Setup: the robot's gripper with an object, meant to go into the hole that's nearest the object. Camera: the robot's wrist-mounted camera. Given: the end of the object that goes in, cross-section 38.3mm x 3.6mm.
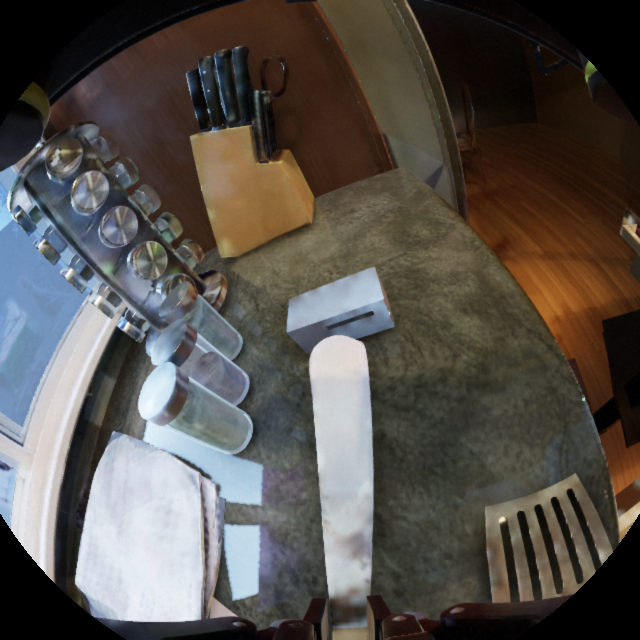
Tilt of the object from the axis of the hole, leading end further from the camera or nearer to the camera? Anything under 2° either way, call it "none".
none
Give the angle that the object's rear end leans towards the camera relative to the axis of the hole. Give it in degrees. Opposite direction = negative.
+1
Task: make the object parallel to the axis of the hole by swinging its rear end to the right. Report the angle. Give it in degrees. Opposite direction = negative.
0
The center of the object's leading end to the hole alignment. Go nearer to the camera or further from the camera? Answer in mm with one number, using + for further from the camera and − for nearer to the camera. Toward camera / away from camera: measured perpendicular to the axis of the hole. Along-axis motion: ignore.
+6.1
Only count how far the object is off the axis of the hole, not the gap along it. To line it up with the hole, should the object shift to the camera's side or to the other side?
the other side
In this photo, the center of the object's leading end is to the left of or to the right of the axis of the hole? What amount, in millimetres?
left, 10.5 mm
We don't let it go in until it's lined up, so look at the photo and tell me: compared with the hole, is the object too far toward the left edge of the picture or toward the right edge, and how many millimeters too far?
Toward the left edge, 10.5 mm
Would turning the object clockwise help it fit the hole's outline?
No.
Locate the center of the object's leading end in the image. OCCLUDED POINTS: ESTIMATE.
[336, 336]
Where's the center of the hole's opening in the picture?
[349, 320]
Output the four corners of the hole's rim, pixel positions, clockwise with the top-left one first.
[325, 326], [372, 310], [374, 314], [327, 330]
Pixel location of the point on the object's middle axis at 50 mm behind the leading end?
[341, 400]
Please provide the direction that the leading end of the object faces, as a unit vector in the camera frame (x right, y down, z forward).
[-0.02, -0.73, 0.68]
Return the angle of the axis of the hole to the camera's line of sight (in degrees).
49°
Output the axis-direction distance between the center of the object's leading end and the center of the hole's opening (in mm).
18.6 mm
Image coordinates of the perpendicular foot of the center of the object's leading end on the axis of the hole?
[351, 339]
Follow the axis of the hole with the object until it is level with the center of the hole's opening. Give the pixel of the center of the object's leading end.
[335, 316]
